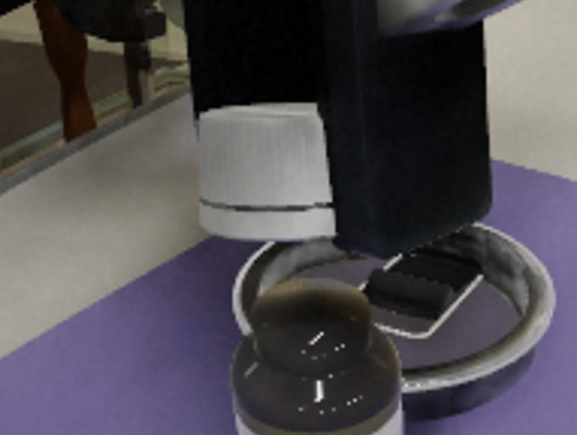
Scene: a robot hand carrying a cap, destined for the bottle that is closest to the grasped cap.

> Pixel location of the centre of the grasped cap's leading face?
(289, 221)
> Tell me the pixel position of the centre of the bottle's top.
(310, 309)
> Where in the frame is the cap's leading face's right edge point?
(378, 217)
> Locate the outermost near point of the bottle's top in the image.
(313, 345)
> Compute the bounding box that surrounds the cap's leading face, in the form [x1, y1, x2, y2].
[201, 203, 378, 242]
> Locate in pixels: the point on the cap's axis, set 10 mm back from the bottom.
(286, 138)
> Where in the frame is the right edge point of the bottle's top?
(370, 304)
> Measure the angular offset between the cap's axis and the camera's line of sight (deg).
77.8
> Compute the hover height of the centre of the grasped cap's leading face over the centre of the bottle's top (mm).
14.7
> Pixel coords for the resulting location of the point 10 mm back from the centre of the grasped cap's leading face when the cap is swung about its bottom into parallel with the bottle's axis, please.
(285, 144)
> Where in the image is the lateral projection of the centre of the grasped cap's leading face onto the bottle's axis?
(304, 210)
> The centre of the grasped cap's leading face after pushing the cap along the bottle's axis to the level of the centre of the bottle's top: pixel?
(297, 321)
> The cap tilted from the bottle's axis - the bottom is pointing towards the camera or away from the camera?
towards
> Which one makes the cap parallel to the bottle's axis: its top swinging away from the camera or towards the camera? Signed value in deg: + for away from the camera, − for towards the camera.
-15.6
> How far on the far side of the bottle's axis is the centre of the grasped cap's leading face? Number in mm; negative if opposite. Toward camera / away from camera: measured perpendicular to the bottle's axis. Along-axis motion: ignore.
-2.6
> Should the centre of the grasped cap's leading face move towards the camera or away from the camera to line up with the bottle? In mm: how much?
2.6 mm away
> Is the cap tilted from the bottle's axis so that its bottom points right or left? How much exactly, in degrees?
1.1 degrees left
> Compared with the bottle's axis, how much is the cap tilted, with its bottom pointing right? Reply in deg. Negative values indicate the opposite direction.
-1.1
